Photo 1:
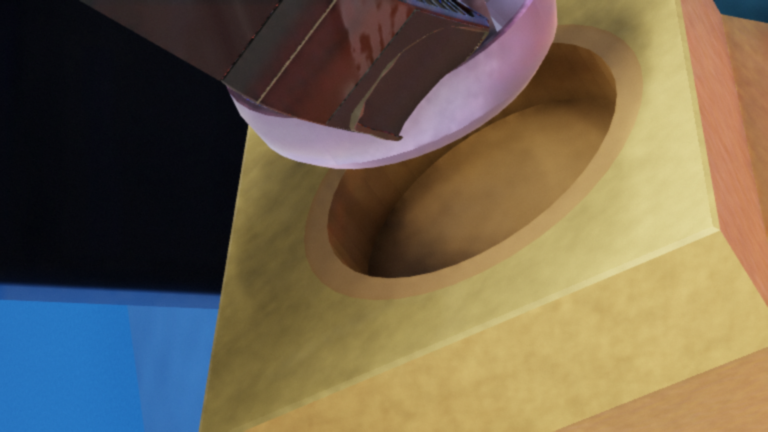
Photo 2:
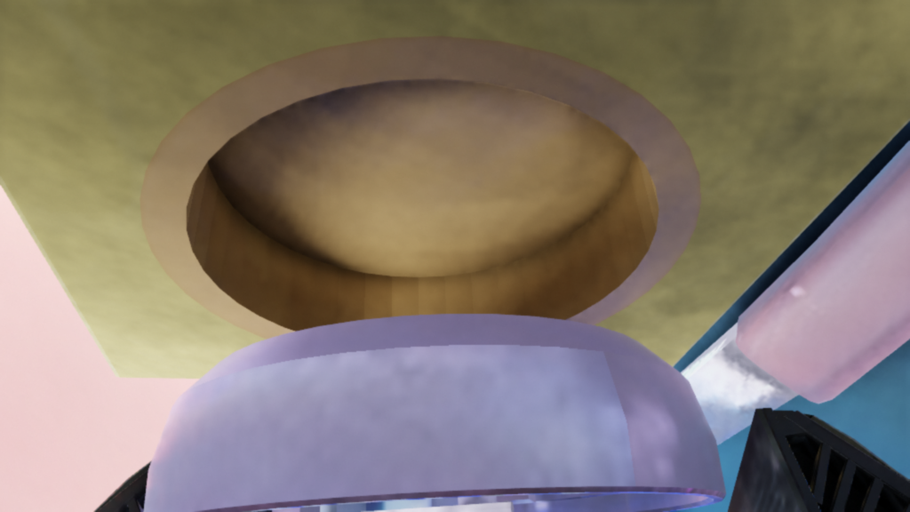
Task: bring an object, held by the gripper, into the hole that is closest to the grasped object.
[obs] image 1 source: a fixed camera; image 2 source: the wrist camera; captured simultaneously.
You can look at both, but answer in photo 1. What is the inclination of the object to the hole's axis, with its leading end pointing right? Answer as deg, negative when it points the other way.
-9.8
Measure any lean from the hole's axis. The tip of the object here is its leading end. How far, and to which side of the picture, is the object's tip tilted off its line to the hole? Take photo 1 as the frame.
9.8° to the left
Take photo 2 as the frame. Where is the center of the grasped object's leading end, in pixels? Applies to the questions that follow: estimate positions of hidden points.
(433, 381)
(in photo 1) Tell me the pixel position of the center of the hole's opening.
(467, 155)
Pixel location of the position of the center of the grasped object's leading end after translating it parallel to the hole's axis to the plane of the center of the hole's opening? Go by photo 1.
(464, 156)
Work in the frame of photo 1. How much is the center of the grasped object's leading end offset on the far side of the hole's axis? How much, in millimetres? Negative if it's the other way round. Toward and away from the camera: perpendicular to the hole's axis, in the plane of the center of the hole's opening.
0.5
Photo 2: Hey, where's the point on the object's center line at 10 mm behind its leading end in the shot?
(437, 463)
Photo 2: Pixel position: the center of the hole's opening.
(426, 250)
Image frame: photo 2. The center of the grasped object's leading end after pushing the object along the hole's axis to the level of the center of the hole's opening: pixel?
(429, 247)
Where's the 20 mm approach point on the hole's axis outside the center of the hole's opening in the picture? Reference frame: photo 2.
(430, 381)
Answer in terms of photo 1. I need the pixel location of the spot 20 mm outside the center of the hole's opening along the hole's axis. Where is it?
(416, 81)
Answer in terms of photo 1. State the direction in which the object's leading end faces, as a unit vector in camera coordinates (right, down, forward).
[0.36, 0.76, 0.54]
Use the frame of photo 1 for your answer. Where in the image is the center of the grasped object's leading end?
(411, 81)
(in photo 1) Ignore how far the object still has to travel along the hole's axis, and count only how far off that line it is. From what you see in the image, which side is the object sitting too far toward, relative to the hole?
The left
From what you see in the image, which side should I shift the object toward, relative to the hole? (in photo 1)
The right
